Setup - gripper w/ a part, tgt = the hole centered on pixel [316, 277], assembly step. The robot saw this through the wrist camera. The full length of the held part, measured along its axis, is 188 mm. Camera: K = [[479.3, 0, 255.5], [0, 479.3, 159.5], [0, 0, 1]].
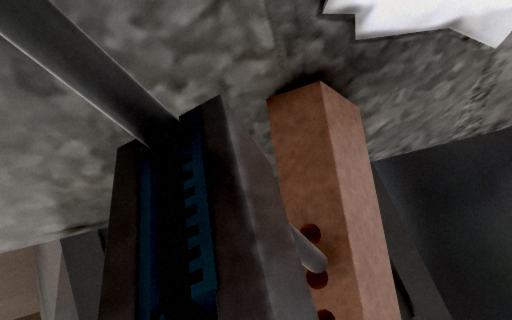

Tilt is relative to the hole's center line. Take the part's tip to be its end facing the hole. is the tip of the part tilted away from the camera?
yes
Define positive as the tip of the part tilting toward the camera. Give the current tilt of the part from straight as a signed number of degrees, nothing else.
-9
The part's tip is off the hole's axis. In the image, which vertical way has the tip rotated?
Down
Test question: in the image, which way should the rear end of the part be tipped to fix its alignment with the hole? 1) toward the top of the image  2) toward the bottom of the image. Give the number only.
2
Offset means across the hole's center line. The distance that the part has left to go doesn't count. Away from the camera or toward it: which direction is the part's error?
Toward the camera.
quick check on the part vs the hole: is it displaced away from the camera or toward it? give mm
toward the camera, 4.1 mm
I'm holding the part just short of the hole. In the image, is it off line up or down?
up
